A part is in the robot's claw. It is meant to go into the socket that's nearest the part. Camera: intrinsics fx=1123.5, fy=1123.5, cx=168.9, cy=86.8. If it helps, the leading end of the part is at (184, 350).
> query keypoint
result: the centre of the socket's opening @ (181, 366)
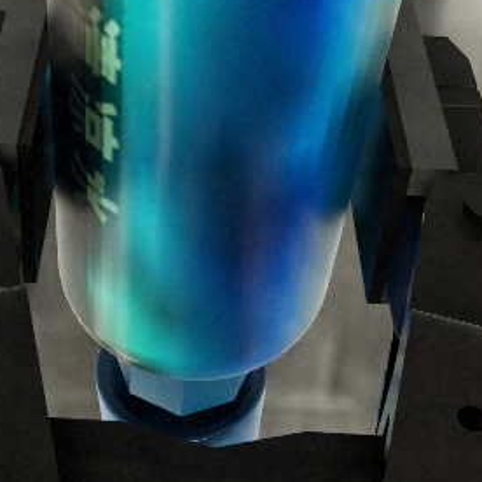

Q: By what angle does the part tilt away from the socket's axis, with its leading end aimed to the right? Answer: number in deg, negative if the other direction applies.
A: -3

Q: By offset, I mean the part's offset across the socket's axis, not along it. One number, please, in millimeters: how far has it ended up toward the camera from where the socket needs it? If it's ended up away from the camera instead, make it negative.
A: +1.7 mm

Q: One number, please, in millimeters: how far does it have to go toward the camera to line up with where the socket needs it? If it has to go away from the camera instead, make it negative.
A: -1.7 mm

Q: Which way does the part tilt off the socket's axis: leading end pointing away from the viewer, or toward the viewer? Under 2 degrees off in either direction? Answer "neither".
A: Away

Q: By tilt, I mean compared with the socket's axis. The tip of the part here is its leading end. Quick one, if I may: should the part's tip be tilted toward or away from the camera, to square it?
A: Toward

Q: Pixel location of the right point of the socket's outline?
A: (255, 366)

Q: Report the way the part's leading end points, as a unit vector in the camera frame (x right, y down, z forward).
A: [-0.05, 0.70, 0.72]

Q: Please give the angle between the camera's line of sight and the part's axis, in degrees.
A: 31

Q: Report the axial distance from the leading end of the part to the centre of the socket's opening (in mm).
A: 6.3

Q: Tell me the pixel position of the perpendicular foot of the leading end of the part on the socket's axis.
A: (180, 342)

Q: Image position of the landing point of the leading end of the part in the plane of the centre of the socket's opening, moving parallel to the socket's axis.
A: (184, 374)
